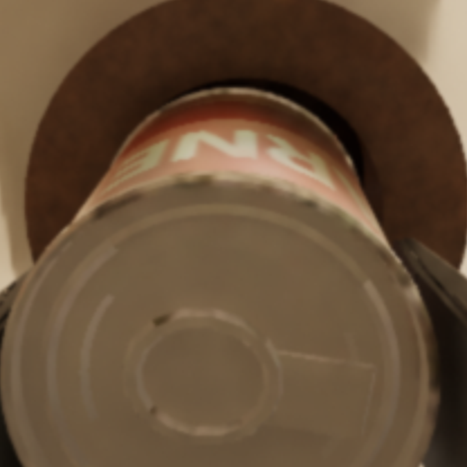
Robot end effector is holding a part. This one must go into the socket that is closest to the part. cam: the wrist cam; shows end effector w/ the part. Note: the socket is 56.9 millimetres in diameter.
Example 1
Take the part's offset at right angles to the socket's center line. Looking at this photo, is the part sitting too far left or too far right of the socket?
It's sitting too far left.
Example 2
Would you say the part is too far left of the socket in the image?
Yes
